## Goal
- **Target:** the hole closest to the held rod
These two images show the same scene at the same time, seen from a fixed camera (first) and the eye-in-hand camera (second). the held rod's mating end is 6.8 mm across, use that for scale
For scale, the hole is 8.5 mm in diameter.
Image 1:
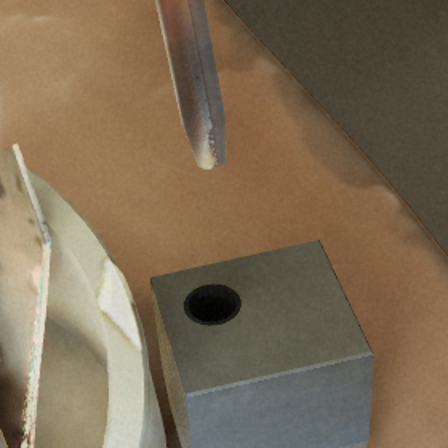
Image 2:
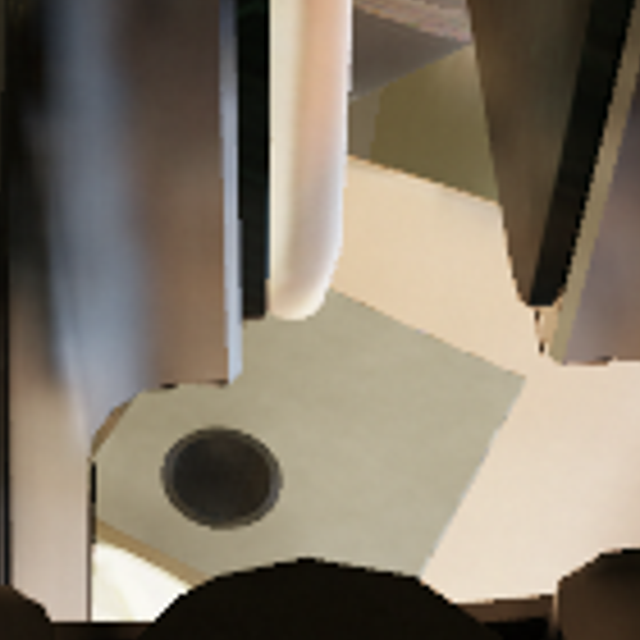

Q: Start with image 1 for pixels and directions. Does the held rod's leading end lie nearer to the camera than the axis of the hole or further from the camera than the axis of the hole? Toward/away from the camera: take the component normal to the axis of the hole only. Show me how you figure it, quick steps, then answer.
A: Image 1: leading end at [211, 160], hole at [212, 304]
Image 2: leading end at [291, 292], hole at [221, 477]
Let g be the gap along the axis, d the offset away from image 1's camera, and s the offset to the right in image 1
s ≈ 1.9 mm
In image 1 it looks 22.7 mm out along the axis: 0.7 g + 0.72 d = 22.7
In image 2 it looks -0.2 mm across the axis (right is positive): -0.94 d + 0.35 s = -0.2
Solving: g = 31.5 mm, d = 0.9 mm
=> further
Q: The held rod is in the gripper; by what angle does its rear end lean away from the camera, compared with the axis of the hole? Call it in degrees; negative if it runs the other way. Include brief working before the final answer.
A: Leading end at [211, 160]
20 mm back along its center line: [189, 46]
If it were straight, that would be at [203, 53]
The difference has a component of 9.8 px further from the camera
At about 3.87 px/mm, that's 9.8 / 3.87 = 2.5 mm
Its rear end leans asin(2.5 / 20) = 7° that way, so its leading end points nearer to the camera
=> 7
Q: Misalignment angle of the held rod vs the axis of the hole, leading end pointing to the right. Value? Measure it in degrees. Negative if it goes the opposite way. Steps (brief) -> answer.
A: Leading end at [211, 160]
20 mm back along its center line: [189, 46]
If it were straight, that would be at [203, 53]
The difference has a component of 13.7 px to the left
At about 6.82 px/mm, that's 13.7 / 6.82 = 2.0 mm
Its rear end leans asin(2.0 / 20) = 6° that way, so its leading end points to the right
=> 6
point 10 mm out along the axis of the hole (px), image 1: [208, 264]
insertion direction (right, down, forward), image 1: [0.11, 0.67, 0.73]
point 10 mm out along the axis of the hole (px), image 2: [240, 431]
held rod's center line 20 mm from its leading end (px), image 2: [294, 157]
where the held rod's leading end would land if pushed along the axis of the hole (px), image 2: [227, 457]
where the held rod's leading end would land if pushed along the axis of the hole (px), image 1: [222, 300]
